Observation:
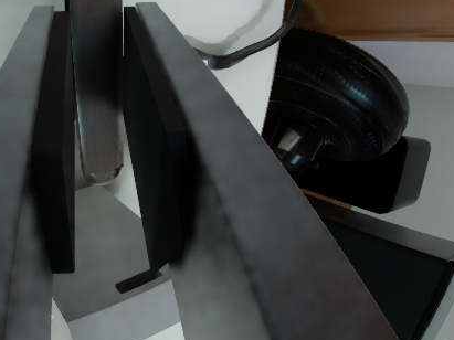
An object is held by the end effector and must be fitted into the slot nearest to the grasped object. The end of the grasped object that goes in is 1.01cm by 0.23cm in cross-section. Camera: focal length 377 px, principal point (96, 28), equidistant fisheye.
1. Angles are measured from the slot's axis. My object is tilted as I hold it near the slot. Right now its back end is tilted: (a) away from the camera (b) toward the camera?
b
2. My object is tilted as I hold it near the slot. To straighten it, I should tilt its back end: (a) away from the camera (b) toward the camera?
a
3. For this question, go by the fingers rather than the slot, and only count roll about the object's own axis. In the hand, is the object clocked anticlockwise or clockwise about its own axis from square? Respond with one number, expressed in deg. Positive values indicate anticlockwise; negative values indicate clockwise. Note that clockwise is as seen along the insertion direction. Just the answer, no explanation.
14
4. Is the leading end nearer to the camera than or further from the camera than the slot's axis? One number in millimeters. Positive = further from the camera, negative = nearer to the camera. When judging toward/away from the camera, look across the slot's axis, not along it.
3.0
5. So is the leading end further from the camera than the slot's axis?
yes
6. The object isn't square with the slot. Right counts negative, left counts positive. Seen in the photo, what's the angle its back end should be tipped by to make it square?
4°
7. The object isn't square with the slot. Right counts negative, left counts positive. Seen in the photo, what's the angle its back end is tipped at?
-4°
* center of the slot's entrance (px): (138, 280)
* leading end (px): (103, 184)
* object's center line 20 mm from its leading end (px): (98, 107)
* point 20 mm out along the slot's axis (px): (130, 219)
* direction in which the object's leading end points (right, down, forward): [0.06, 0.98, 0.20]
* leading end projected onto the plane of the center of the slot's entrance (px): (118, 276)
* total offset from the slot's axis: 5.8 mm
